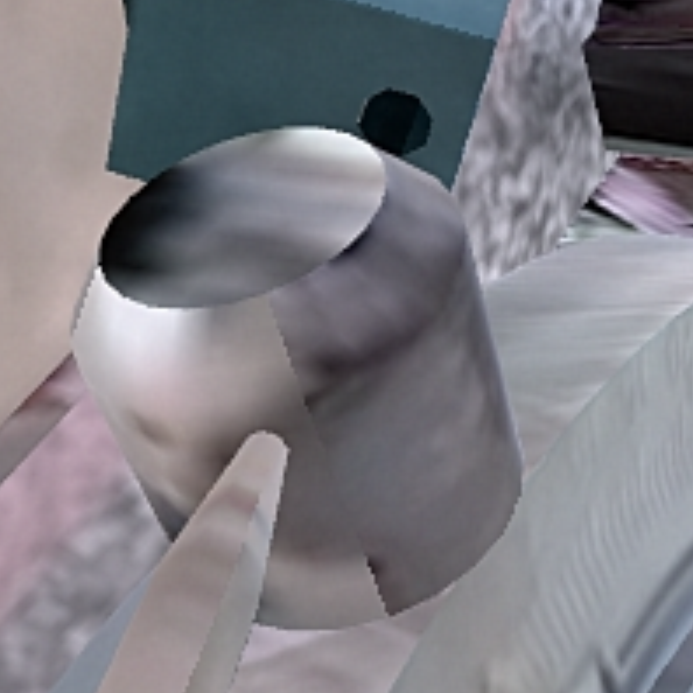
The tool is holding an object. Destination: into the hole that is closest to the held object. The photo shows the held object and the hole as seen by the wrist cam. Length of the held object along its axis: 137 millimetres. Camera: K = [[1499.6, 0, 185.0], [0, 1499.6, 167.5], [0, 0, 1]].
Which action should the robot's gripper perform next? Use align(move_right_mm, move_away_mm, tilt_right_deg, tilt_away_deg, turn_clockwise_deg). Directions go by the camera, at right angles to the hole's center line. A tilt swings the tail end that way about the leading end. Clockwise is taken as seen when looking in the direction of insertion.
align(-0.3, 2.7, 1, 4, 0)
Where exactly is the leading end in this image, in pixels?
[267, 449]
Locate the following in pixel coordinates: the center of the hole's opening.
[394, 122]
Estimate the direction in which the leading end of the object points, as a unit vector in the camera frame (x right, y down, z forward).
[0.29, -0.41, 0.87]
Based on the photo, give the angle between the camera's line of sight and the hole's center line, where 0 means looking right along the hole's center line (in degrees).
29°
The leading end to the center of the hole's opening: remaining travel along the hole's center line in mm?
70.3 mm
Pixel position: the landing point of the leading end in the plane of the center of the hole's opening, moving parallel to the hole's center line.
[403, 106]
